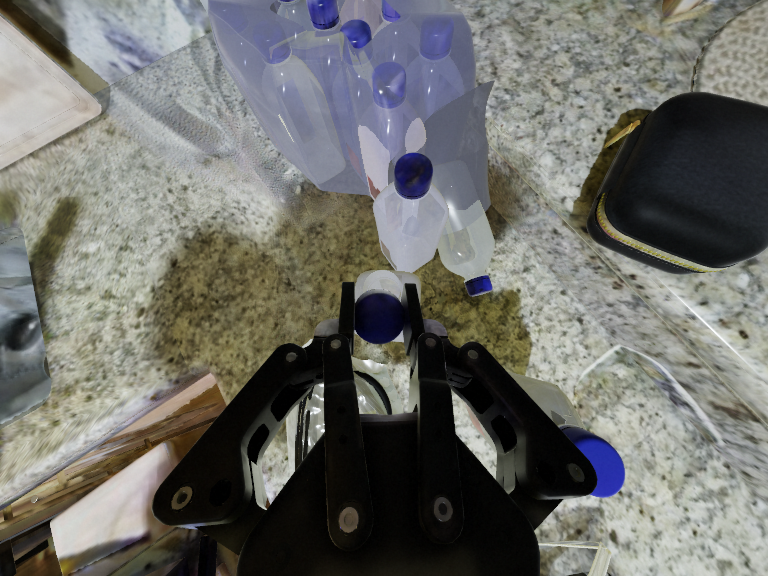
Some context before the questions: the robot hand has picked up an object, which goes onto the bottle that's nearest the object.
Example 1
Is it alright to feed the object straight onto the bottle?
No. Swing the object's rear end 7.7° to the left and 23.2° toward the top of the picture, pivoting on its bottom. Move the object 2 mm to the right and 18 mm toward the top of the picture. Then slide it straight on.
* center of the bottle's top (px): [382, 288]
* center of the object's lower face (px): [377, 312]
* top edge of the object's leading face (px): [378, 288]
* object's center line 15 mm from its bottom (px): [379, 319]
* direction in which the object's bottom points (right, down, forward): [-0.08, -0.17, 0.98]
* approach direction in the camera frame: [0.06, 0.23, 0.97]
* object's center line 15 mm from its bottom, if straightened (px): [375, 308]
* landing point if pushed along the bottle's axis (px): [378, 313]
